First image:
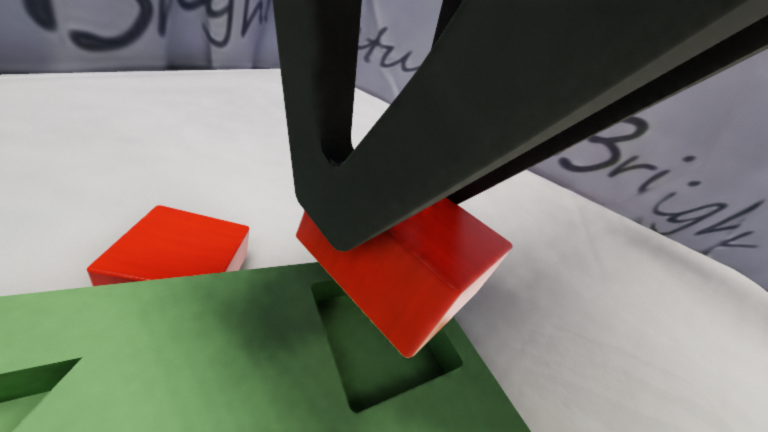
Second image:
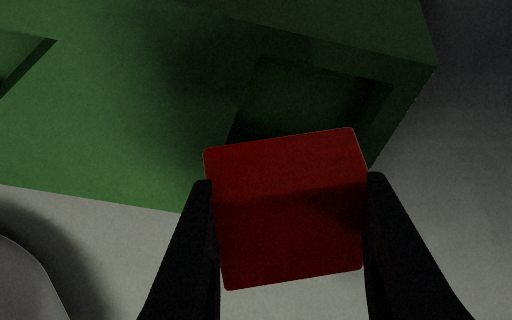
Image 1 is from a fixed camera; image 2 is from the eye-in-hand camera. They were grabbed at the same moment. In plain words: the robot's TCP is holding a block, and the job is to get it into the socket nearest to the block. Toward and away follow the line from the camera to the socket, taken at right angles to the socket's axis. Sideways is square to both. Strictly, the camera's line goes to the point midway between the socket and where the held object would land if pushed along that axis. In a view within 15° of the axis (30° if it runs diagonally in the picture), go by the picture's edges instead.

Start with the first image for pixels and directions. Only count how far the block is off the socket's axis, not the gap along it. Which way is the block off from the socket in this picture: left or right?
left
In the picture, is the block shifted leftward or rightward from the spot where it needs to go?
It's shifted leftward.
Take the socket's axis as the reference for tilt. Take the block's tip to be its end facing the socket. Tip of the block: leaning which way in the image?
Left
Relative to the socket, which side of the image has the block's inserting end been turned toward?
Left
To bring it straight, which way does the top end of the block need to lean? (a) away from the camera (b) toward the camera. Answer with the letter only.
b
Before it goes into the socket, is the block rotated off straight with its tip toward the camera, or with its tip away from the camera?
It's rotated with its tip toward the camera.
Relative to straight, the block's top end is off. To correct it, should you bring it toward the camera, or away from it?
toward
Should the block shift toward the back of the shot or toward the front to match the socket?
Toward the back
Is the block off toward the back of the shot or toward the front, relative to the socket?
Toward the front
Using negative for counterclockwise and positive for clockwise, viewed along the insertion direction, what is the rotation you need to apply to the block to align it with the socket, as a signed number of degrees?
+20°
